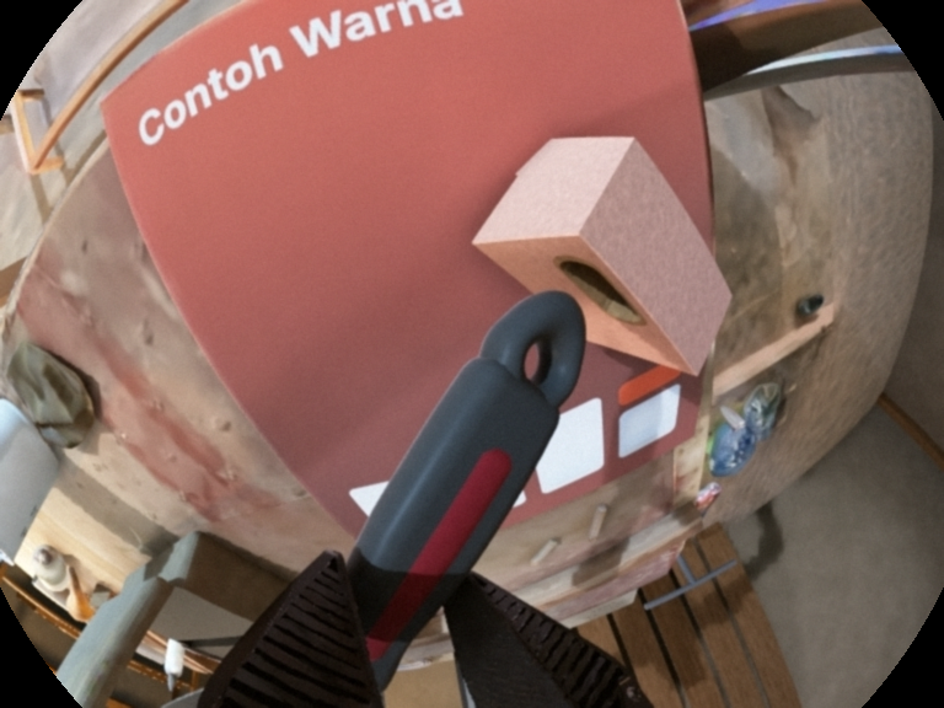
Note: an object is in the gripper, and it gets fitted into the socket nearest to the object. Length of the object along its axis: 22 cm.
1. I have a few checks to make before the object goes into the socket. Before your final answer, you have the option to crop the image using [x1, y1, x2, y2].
[300, 210, 770, 680]
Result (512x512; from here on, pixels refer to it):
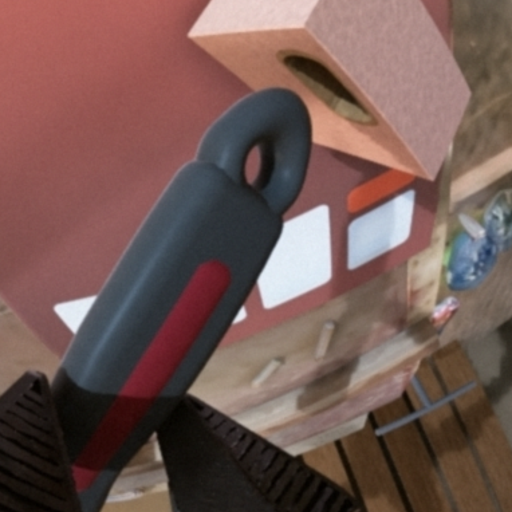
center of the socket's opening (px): (328, 90)
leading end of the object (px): (292, 93)
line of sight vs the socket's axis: 70.1 degrees
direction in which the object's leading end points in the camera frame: [0.51, -0.84, 0.20]
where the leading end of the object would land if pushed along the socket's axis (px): (303, 74)
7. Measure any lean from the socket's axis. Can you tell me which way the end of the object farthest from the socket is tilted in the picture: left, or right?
Right
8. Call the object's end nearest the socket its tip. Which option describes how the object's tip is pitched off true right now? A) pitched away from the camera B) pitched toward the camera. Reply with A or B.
A
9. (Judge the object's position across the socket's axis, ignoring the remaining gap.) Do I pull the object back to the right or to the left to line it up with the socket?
right
